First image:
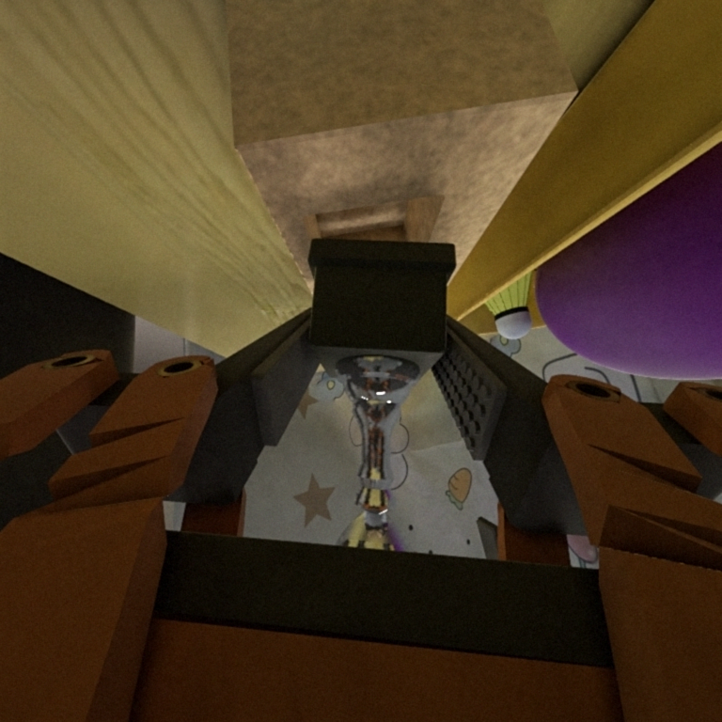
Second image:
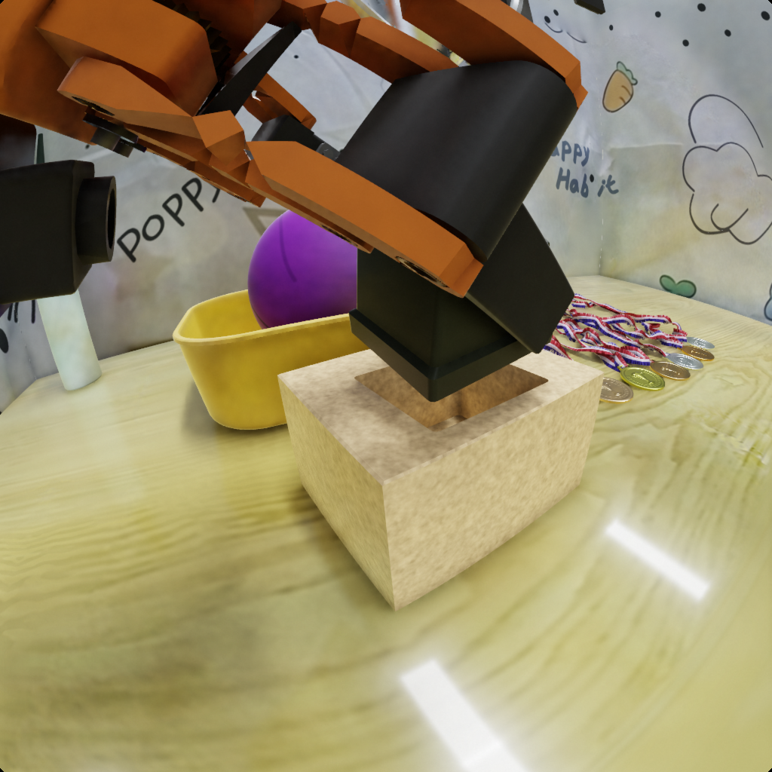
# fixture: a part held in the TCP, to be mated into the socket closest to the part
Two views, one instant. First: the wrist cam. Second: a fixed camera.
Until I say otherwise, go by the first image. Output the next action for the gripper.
Swing the part's rear end 11° right and 9° to the far side, pivoting on its leading end. Then slide it straight in.

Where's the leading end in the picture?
(378, 289)

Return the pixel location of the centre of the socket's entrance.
(372, 255)

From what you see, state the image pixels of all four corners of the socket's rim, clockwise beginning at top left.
(300, 216), (446, 193), (415, 278), (328, 292)

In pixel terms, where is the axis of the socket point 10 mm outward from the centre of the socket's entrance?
(376, 276)

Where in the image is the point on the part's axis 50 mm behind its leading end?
(372, 408)

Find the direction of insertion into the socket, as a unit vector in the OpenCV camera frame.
[-0.15, -0.97, 0.18]

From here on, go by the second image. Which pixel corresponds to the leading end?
(450, 334)

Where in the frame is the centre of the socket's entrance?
(450, 378)

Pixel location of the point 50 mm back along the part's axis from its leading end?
(451, 182)

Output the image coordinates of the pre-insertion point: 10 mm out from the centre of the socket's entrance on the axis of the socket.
(450, 351)

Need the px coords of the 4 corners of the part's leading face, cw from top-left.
(349, 330), (461, 290), (553, 340), (431, 404)

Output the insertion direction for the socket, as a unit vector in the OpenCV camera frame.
[0.07, 0.90, 0.42]

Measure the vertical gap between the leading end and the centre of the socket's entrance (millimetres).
16 mm

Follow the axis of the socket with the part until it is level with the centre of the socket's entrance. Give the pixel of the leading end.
(450, 378)

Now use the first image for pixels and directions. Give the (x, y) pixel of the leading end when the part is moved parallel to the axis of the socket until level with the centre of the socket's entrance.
(372, 255)

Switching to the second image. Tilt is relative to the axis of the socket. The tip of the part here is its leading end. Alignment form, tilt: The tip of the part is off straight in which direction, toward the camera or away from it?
The tip is off straight by 14° away from the camera.
